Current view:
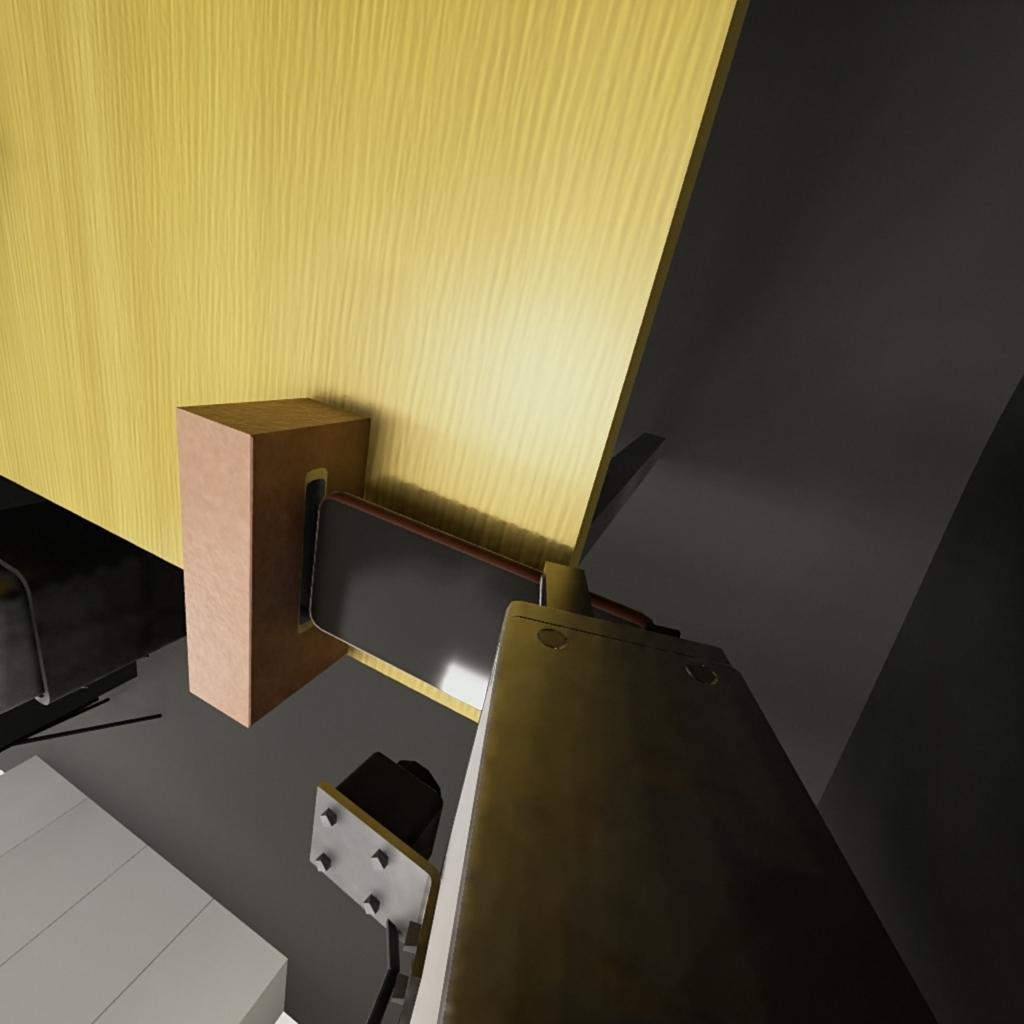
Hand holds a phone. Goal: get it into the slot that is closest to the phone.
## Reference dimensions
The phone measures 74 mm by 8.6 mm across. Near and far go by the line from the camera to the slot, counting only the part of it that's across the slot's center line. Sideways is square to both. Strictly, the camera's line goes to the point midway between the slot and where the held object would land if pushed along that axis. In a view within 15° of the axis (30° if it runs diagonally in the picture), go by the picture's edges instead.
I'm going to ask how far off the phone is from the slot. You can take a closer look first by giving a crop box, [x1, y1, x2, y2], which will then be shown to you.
[250, 440, 540, 730]
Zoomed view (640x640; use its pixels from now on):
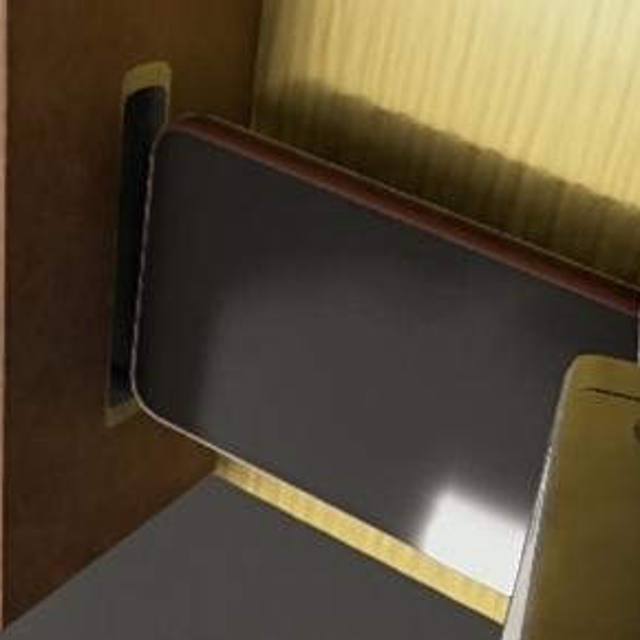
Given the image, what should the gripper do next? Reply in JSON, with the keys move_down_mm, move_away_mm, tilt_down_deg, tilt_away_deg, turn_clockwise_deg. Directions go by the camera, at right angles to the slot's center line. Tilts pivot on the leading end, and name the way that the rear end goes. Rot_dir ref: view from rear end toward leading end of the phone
{"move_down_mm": 0.1, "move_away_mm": -2.6, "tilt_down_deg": 0, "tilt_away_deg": -2, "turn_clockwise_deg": -1}
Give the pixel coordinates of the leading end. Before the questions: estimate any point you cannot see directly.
(150, 259)
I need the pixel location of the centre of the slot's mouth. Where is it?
(136, 253)
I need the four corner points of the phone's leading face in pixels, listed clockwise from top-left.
(150, 125), (177, 117), (151, 376), (126, 391)
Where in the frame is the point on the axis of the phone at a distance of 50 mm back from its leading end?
(343, 347)
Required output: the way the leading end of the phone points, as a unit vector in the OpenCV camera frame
[-0.90, -0.34, 0.27]
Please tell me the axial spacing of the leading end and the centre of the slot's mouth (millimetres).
2.0 mm
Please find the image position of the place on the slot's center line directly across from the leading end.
(143, 256)
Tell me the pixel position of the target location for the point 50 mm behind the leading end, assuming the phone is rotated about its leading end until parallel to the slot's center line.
(341, 345)
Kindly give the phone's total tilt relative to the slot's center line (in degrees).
2°
